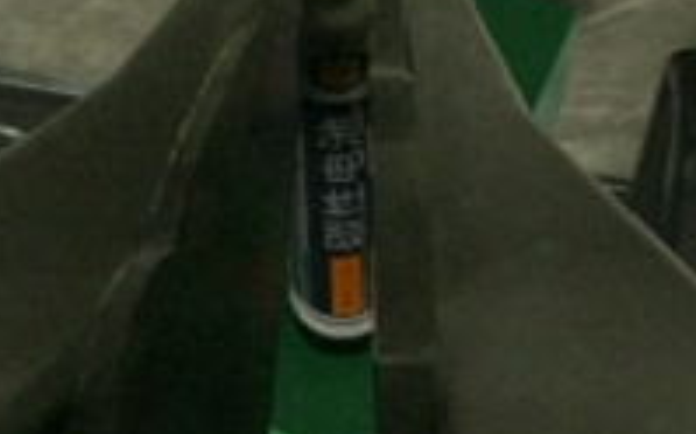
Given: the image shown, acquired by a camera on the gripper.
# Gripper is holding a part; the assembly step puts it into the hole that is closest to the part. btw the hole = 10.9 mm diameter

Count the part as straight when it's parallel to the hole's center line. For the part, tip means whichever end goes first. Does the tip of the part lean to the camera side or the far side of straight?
It leans to the camera side, by 12°.

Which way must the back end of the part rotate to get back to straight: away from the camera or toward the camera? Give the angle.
Toward the camera, 12°
